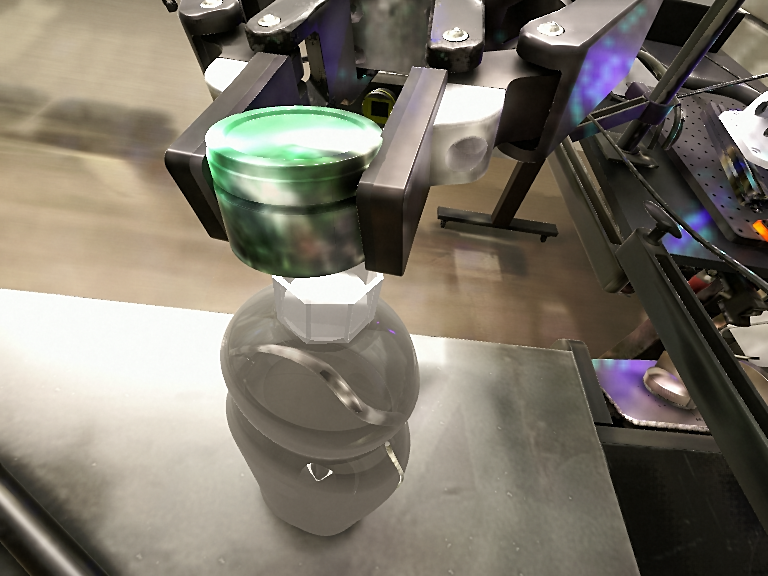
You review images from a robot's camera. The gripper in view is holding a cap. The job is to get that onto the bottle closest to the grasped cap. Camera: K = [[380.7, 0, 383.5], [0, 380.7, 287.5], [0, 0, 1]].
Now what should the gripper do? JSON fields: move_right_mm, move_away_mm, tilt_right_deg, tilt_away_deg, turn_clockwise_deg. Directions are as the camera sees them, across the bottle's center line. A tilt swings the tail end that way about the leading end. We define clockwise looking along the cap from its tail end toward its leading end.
{"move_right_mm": 4.3, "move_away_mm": -0.5, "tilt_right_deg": 5, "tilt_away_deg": -12, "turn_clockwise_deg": 0}
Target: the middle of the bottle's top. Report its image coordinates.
(328, 260)
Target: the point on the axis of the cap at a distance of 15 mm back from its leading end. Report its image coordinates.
(301, 158)
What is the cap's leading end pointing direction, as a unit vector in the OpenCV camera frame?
[-0.05, 0.76, 0.65]
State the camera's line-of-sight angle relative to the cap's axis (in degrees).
58.0°
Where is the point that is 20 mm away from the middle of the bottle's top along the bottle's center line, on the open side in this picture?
(333, 186)
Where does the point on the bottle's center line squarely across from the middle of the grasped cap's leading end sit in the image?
(330, 233)
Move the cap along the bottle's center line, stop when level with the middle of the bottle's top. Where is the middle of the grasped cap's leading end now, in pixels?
(308, 257)
